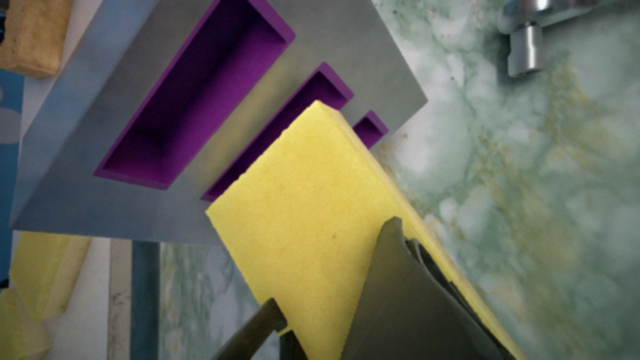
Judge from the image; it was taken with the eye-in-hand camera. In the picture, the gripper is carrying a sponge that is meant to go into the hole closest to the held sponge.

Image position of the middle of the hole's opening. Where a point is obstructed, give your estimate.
(276, 146)
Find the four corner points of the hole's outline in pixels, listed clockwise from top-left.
(318, 69), (348, 99), (245, 203), (205, 194)
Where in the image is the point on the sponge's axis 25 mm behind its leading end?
(301, 210)
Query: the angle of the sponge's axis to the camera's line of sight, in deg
69
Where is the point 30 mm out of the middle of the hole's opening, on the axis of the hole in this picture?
(305, 198)
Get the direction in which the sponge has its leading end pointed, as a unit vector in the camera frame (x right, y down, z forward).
[-0.56, -0.80, 0.22]
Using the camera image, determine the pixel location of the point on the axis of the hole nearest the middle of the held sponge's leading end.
(281, 155)
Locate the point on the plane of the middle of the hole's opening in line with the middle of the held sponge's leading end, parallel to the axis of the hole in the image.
(264, 152)
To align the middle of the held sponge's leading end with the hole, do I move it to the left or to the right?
Right
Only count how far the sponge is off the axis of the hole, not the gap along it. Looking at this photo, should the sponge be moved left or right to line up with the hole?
It should be moved right.
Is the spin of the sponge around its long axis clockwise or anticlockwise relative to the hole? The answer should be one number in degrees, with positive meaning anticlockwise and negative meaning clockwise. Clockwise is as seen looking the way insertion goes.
4
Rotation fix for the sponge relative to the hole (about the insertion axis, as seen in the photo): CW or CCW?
CW
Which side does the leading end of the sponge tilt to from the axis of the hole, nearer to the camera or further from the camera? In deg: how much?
20° nearer
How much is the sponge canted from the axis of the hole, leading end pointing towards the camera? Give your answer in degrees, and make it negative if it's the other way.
20
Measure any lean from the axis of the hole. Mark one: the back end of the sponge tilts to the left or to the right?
right
